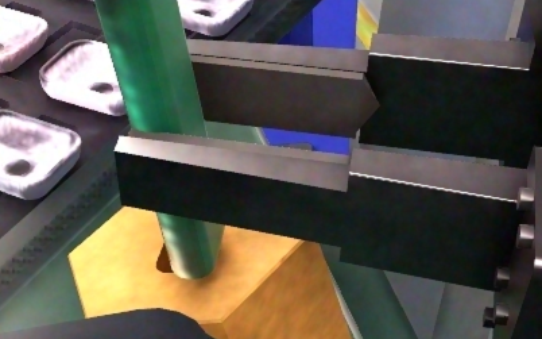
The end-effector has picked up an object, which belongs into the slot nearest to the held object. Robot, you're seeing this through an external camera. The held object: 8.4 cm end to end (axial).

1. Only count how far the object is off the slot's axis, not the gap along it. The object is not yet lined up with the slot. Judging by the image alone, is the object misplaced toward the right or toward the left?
Toward the right
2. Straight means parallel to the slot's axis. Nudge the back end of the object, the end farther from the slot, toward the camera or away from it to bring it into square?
Away from it
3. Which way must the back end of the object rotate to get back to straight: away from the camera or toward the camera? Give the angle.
Away from the camera, 12.7°
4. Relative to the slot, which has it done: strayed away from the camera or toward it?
toward
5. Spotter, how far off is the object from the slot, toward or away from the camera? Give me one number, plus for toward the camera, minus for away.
+10.3 mm
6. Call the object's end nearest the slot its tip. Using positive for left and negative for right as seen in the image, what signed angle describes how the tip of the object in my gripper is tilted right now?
5.7°
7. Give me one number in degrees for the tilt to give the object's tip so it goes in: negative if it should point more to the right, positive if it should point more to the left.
-5.7°
